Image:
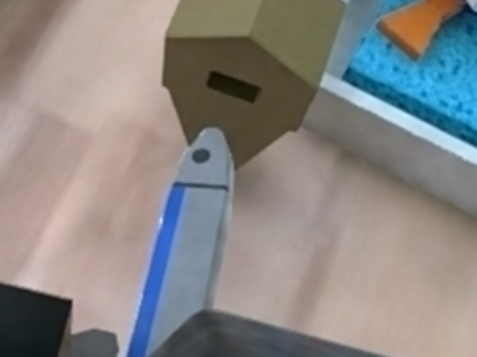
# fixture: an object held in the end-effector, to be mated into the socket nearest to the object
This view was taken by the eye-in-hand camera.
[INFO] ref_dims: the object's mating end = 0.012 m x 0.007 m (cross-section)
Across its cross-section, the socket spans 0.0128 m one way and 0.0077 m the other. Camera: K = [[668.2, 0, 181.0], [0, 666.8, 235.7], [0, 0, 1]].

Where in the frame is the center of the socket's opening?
x=234, y=87
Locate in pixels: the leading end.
x=214, y=136
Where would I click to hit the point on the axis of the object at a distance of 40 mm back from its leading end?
x=176, y=305
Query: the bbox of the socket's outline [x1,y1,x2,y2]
[205, 69, 263, 105]
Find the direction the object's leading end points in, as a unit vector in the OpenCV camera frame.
[0.20, -0.85, 0.50]
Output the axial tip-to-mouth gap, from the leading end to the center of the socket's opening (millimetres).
16 mm
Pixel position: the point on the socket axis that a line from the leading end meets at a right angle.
x=211, y=148
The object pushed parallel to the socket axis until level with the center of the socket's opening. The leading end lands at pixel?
x=238, y=74
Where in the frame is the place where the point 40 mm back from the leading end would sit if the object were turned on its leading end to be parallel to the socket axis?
x=148, y=310
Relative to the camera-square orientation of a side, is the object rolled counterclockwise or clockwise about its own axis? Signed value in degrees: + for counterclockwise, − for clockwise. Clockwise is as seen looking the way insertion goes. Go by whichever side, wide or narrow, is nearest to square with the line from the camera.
+15
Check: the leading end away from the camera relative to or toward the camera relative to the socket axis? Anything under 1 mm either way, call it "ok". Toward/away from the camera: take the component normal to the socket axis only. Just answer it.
Toward
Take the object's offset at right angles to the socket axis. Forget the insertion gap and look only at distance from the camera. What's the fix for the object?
Move it away from the camera.
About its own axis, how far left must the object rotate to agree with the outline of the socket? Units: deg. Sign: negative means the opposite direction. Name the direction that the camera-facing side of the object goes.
-17
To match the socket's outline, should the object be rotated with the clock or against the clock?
with
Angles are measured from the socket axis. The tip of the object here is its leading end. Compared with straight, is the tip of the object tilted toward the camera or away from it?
The tip is tilted 12° away from the camera.
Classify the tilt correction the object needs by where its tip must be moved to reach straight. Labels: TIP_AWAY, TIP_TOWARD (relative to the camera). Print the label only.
TIP_TOWARD
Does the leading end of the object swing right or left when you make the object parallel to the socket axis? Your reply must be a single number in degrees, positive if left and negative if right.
-6
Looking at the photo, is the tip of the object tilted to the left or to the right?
To the left.
